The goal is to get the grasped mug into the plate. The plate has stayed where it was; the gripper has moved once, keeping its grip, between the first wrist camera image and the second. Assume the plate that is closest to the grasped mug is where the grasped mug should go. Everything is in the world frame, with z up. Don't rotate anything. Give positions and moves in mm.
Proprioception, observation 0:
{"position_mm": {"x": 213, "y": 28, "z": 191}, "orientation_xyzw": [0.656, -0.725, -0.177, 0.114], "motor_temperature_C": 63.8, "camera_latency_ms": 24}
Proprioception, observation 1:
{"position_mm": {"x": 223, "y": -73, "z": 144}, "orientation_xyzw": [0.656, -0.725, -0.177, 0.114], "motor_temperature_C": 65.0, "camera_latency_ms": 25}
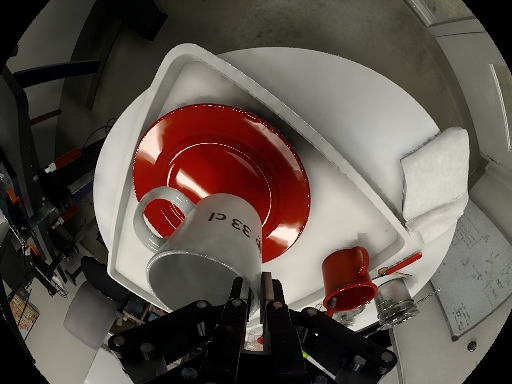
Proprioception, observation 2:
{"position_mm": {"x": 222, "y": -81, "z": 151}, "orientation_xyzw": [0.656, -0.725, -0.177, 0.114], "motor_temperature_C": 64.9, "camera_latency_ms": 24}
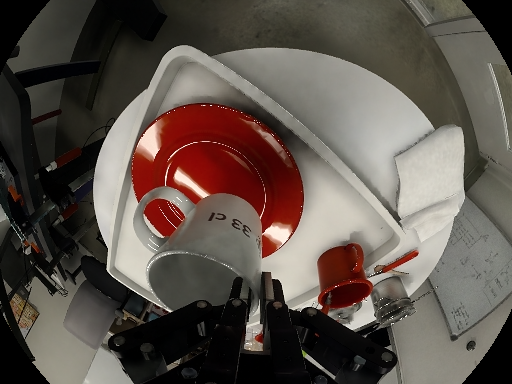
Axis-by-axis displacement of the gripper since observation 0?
{"x": 9, "y": -109, "z": -40}
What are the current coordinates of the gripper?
{"x": 222, "y": -81, "z": 151}
